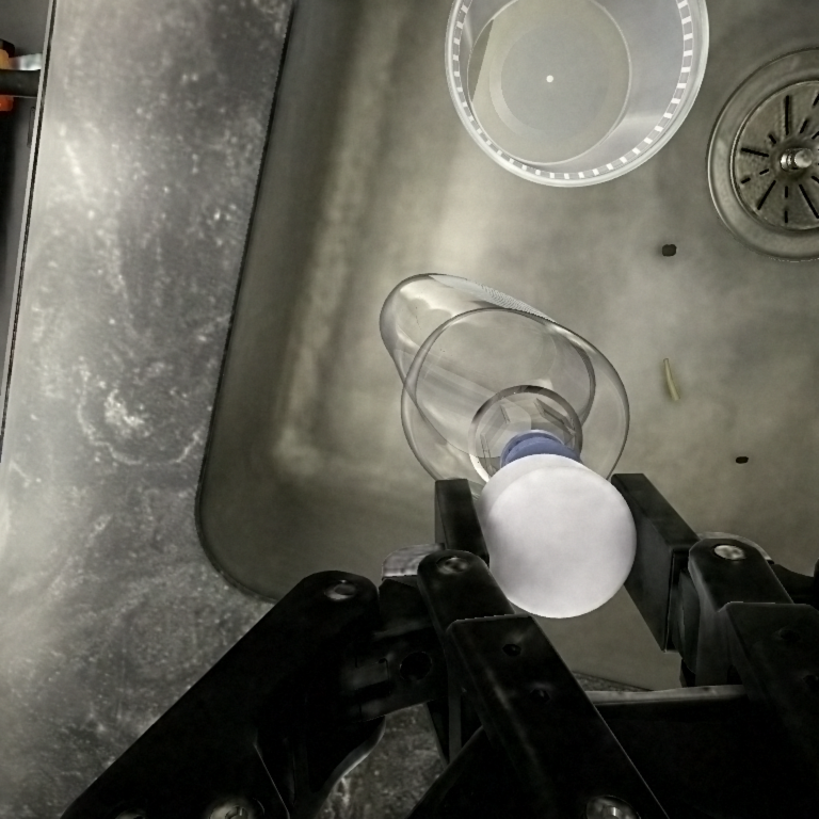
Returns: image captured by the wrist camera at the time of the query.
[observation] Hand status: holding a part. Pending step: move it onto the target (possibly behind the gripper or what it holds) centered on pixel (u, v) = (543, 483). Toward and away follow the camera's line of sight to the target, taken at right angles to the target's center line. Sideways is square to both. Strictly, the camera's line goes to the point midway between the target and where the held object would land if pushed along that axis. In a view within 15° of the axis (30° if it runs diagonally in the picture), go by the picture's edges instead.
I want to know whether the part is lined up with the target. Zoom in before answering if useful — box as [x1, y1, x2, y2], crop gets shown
[400, 370, 630, 600]
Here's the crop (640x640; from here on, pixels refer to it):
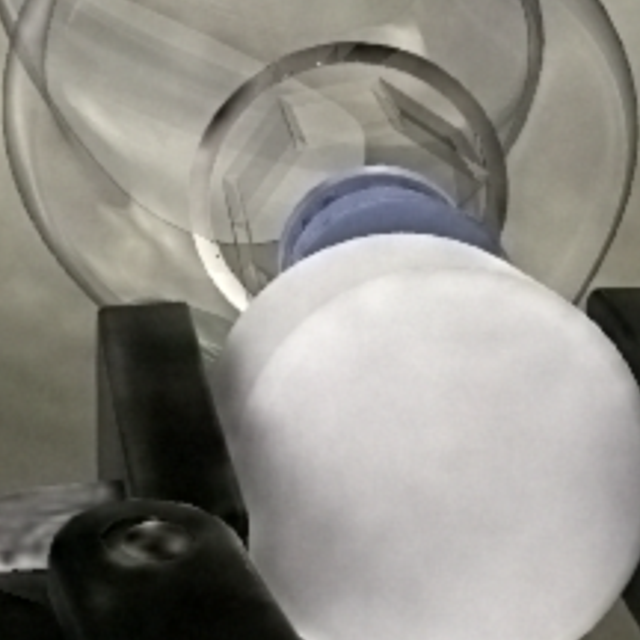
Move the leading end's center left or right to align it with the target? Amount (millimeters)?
3.6 mm right
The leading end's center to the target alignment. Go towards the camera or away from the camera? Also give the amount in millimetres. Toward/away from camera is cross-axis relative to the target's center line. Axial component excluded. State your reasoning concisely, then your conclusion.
Leading end at [398, 429], target at [399, 314]
Gap along the axis ≈ 10.4 mm
Pushed straight on, it lands at [380, 379]
Its miss has a component of 54.1 px away from the camera
Scale that way ≈ 10.97 px/mm
Offset = 54.1 / 10.97 = 4.9 mm
So: 4.9 mm towards
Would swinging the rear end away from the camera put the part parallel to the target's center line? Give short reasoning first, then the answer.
If it were straight, the part would be seen about 25° from end-on
It's seen about 17° from end-on
Its rear end leans 25 - 17 = 8° towards the camera, so its leading end points away from the camera
So: yes
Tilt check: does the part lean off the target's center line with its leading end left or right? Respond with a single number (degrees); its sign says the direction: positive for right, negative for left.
-7
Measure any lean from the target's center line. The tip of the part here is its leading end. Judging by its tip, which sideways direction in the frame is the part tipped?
Left
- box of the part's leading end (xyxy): [202, 233, 593, 621]
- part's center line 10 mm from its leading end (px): [425, 458]
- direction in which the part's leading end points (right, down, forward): [-0.03, -0.07, 1.00]
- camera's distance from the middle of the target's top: 17.9 cm
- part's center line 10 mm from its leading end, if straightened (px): [418, 482]
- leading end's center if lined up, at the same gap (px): [419, 360]
